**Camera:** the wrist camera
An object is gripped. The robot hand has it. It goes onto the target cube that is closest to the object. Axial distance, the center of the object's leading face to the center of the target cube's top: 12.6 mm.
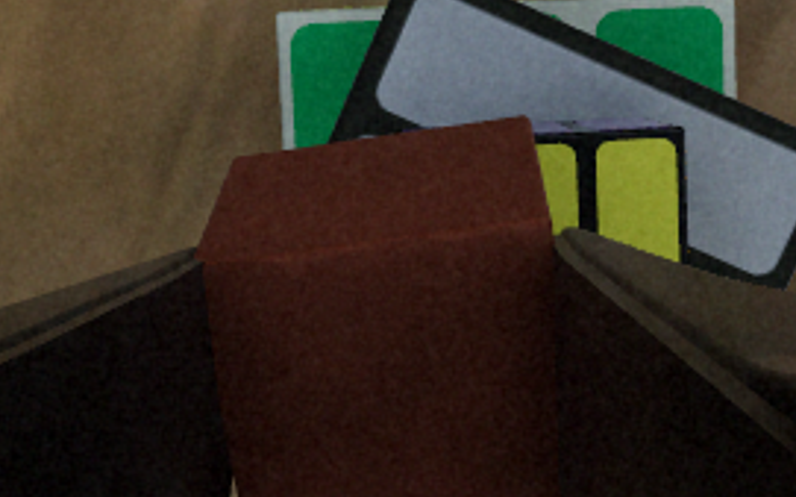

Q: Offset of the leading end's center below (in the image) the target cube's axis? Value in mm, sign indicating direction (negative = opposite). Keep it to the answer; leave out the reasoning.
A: -2.7
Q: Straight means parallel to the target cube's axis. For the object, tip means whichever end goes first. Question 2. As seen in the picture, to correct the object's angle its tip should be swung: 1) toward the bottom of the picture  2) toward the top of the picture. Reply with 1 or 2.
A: 1
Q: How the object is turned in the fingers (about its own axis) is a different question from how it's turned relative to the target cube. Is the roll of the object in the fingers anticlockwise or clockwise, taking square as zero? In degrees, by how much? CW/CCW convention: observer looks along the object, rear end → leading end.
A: 6° anticlockwise
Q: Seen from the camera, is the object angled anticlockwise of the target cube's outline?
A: Yes
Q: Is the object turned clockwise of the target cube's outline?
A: No.
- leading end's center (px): (402, 272)
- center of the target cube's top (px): (541, 283)
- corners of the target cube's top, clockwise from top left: (384, 141), (686, 126), (695, 422), (400, 435)
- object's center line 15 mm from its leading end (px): (398, 345)
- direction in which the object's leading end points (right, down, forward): [0.01, -0.37, 0.93]
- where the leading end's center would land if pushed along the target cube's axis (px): (406, 254)
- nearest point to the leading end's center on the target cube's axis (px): (549, 304)
